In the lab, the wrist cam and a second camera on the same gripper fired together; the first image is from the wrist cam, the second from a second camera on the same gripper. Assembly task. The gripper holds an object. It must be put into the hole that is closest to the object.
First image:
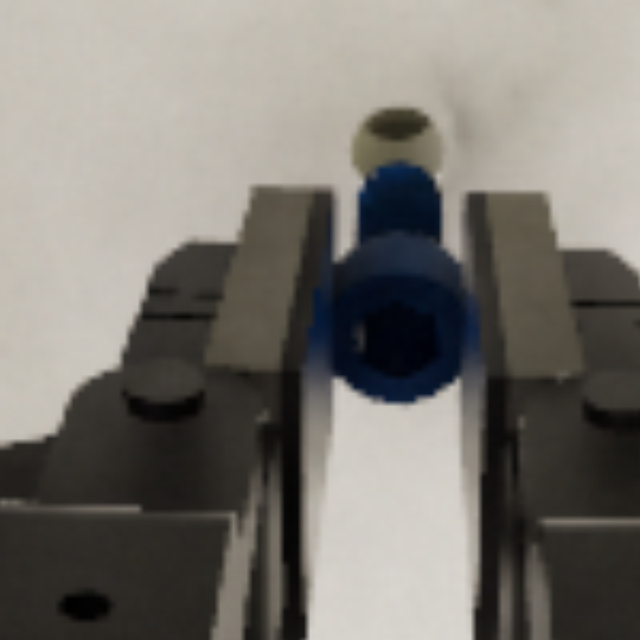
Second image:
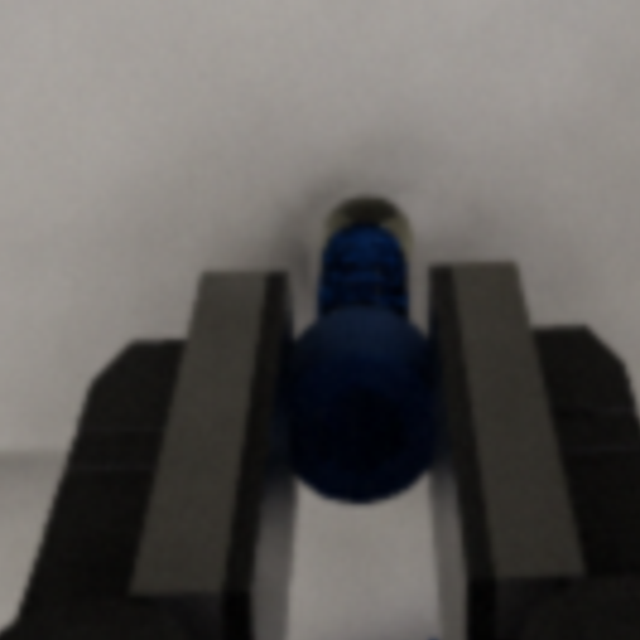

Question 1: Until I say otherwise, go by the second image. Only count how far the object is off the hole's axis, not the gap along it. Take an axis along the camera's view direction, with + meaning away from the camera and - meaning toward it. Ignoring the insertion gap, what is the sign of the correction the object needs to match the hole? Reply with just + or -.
+
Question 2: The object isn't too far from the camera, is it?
No, it isn't.
